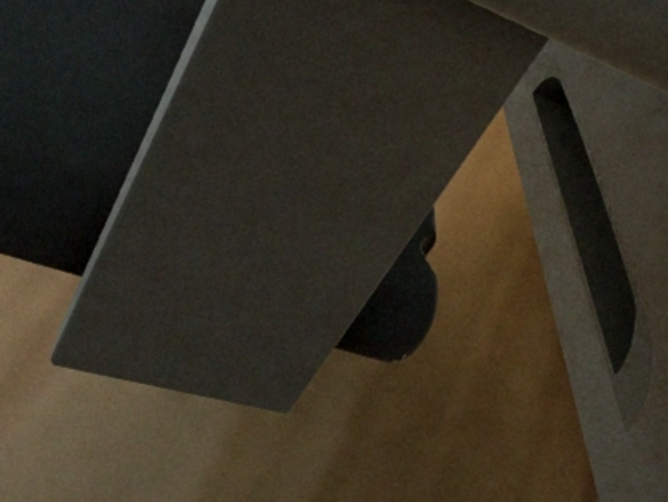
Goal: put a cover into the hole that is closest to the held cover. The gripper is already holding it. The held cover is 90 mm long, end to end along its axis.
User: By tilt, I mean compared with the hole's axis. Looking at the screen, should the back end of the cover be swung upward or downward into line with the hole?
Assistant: downward
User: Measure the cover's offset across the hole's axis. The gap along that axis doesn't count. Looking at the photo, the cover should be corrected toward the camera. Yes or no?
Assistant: Yes
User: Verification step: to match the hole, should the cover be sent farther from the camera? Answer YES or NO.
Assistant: NO
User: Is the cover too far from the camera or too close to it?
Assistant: Too far from the camera, by 3.4 mm.
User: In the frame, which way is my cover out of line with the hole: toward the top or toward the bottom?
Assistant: bottom
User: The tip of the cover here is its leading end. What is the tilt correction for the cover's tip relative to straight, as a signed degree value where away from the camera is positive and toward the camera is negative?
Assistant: -1.6°
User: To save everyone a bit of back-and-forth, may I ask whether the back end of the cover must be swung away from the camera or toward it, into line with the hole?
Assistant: Away
